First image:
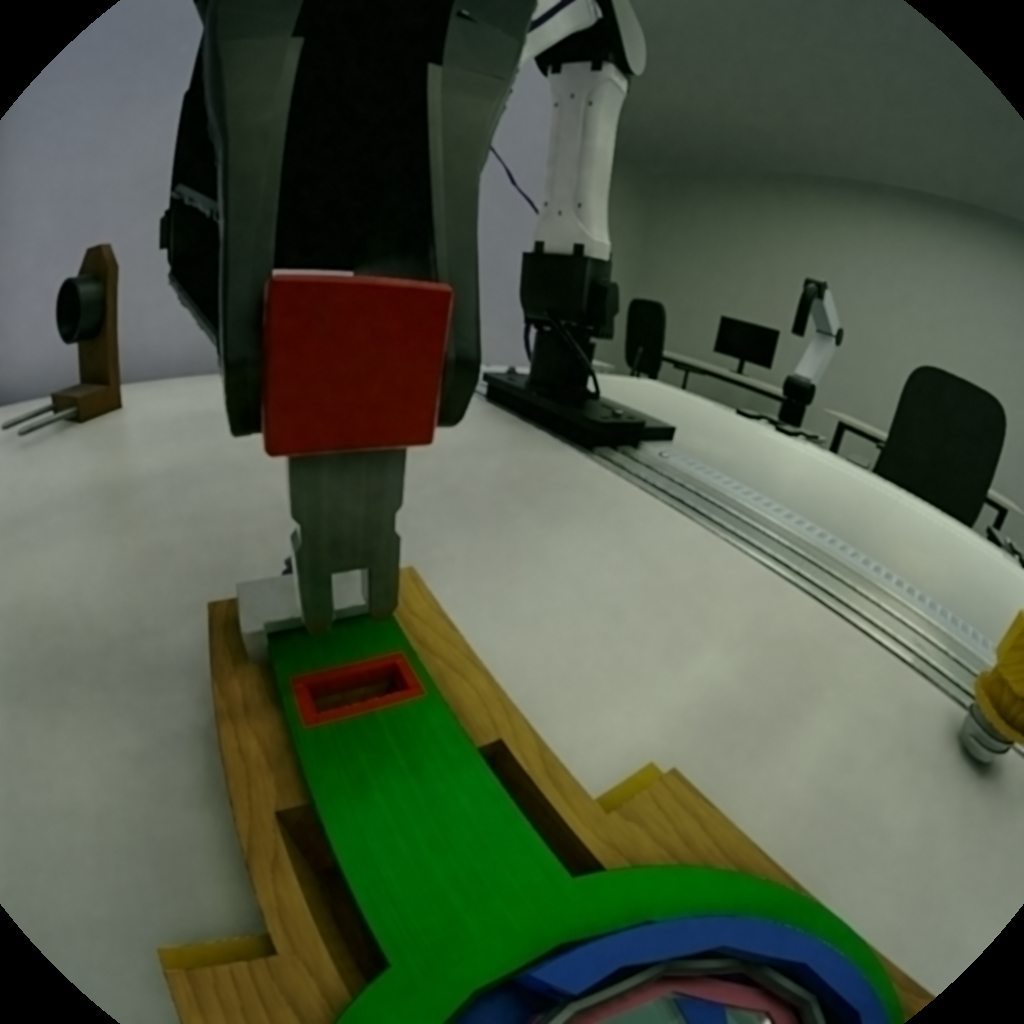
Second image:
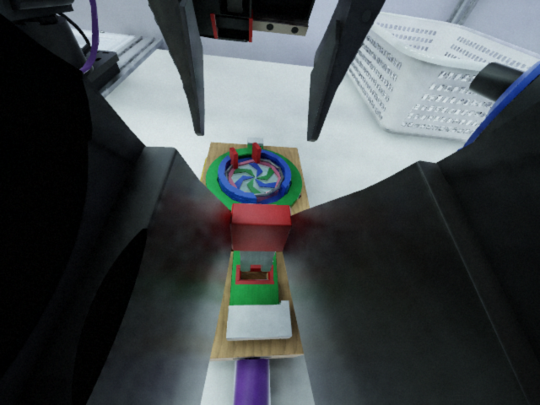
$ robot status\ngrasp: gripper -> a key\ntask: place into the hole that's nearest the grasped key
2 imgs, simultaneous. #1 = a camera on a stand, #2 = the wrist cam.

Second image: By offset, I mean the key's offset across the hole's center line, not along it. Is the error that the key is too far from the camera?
No
